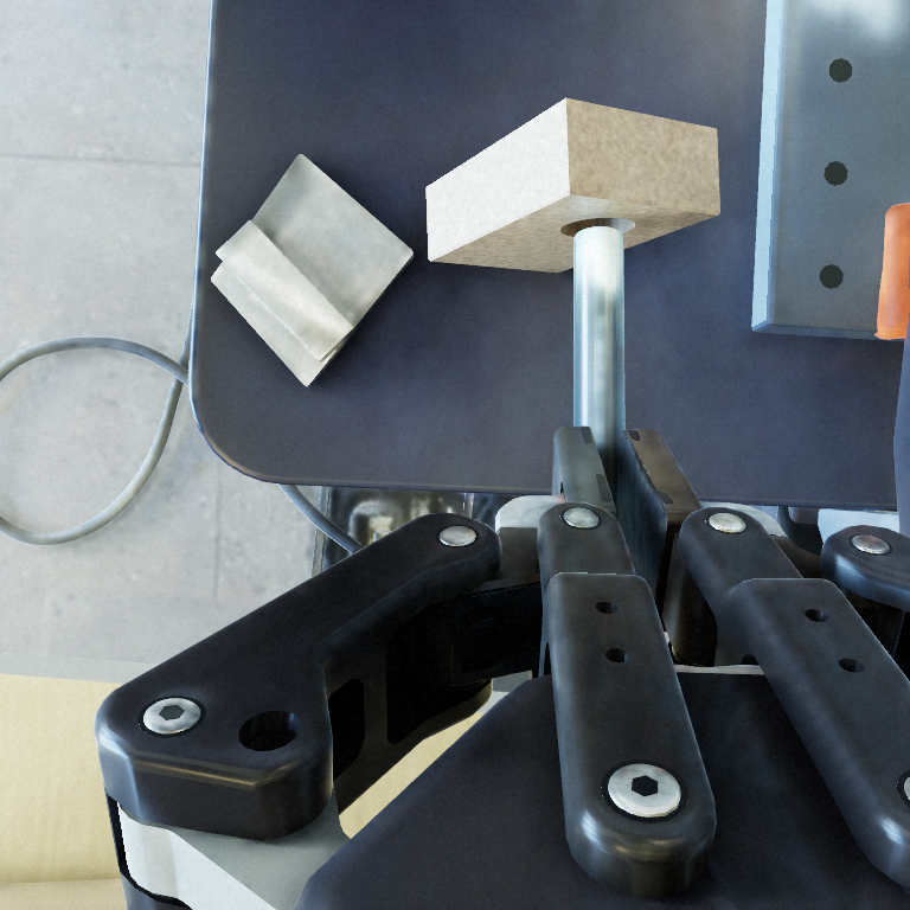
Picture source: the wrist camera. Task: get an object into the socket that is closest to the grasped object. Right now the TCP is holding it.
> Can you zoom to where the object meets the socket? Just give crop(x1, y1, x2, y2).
crop(430, 130, 740, 440)
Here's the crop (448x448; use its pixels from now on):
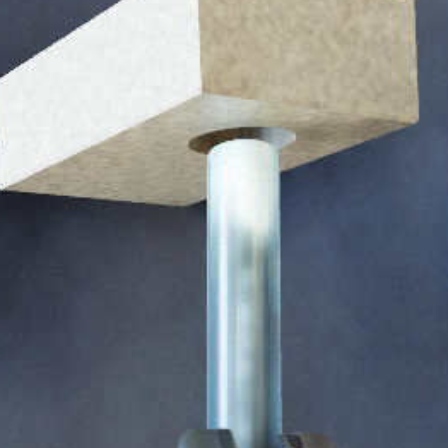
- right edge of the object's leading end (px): (278, 151)
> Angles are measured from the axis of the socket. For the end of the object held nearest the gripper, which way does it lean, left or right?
left
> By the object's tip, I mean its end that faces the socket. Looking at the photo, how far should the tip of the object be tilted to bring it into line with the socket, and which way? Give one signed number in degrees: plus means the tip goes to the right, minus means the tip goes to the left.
-2°
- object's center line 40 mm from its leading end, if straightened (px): (253, 434)
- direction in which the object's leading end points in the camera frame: [0.03, -0.98, 0.19]
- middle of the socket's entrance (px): (241, 141)
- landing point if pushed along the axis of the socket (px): (242, 131)
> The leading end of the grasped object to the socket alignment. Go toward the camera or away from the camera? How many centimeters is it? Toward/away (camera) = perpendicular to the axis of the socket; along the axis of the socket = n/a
away, 0.53 cm
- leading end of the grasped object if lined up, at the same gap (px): (242, 162)
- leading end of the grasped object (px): (243, 152)
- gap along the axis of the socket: 0.30 cm
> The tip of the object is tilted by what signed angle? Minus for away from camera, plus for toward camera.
-10°
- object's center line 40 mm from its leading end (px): (244, 428)
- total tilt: 10°
